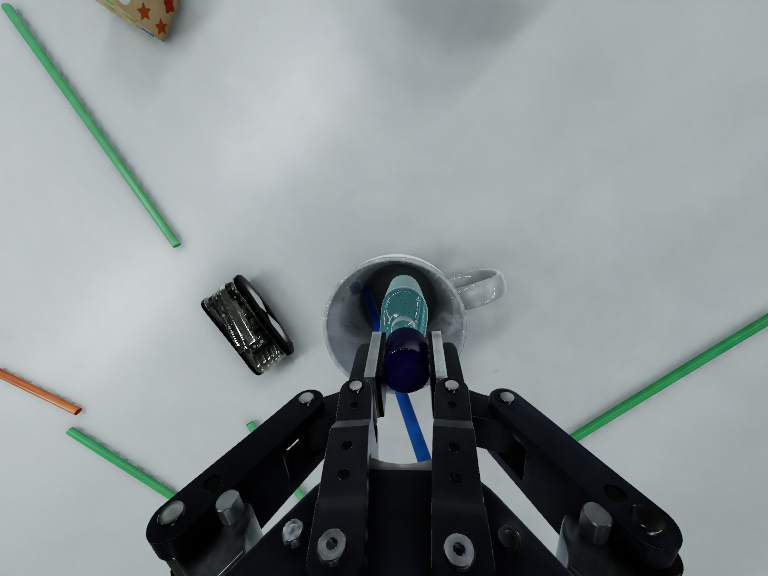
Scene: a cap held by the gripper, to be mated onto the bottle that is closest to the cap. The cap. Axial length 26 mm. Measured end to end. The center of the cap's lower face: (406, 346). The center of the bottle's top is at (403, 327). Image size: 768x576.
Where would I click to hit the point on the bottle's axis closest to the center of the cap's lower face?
(403, 345)

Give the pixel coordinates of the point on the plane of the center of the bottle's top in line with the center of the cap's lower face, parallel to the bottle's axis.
(406, 328)

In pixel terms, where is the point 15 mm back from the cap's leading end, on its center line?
(405, 359)

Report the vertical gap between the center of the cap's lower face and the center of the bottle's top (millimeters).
34 mm

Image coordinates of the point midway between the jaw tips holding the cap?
(406, 349)

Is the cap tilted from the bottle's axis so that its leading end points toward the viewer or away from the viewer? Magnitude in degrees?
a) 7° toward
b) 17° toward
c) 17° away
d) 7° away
a

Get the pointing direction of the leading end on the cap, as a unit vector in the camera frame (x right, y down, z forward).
[0.09, -0.27, 0.96]

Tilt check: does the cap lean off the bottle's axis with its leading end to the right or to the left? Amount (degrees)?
right, 1°

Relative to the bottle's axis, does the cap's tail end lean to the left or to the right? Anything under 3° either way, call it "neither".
neither
